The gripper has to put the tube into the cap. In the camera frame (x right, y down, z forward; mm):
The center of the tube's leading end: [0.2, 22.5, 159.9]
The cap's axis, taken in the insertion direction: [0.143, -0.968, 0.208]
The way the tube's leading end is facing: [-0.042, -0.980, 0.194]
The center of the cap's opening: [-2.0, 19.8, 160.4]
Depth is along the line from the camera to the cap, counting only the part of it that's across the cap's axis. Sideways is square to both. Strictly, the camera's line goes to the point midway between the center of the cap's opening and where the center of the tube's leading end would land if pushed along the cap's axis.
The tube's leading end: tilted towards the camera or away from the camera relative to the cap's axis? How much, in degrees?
towards, 1°
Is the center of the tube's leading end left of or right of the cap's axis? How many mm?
right, 2.6 mm
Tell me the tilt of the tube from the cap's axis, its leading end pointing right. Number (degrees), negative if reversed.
-11
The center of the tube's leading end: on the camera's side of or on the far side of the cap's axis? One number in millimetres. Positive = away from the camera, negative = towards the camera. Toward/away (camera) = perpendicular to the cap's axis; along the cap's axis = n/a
0.0
